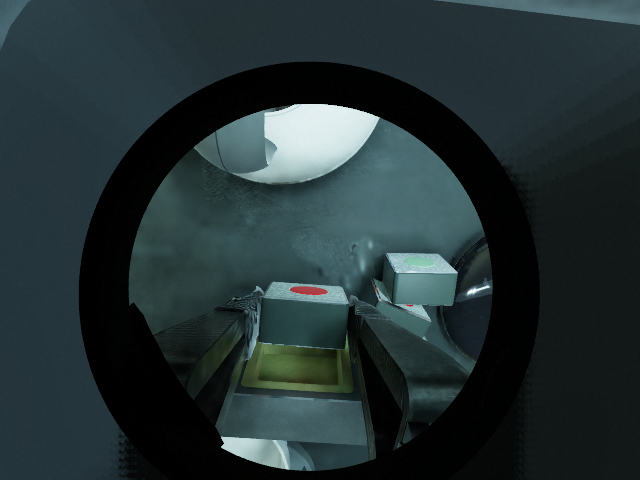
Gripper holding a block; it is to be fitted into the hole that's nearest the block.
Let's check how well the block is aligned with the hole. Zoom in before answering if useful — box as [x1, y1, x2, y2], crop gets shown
[210, 270, 390, 450]
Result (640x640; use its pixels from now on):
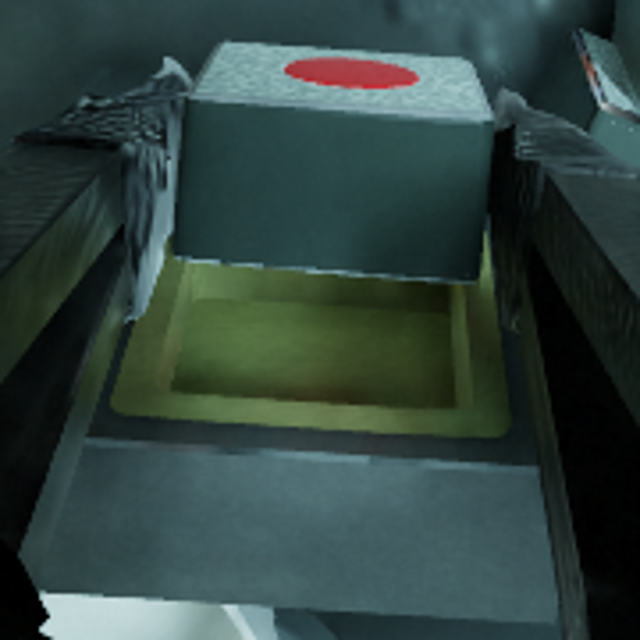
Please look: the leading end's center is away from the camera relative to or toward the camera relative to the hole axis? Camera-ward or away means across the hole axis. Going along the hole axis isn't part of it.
Toward
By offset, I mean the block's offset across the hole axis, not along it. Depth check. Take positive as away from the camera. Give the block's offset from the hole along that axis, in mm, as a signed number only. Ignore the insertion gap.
-2
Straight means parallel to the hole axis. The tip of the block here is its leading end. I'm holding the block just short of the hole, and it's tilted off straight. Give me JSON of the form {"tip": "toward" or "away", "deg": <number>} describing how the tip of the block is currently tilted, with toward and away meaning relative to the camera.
{"tip": "toward", "deg": 14.7}
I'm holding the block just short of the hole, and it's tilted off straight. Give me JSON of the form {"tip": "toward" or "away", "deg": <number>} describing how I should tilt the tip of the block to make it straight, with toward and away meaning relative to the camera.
{"tip": "away", "deg": 14.7}
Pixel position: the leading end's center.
(330, 232)
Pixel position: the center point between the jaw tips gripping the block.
(338, 110)
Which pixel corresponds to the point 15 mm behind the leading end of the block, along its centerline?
(340, 122)
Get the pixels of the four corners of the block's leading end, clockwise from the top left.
(204, 184), (458, 206), (486, 292), (166, 266)
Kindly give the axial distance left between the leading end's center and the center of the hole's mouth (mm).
13
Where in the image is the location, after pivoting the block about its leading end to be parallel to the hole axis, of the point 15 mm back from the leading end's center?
(338, 131)
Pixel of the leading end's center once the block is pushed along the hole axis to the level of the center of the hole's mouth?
(323, 313)
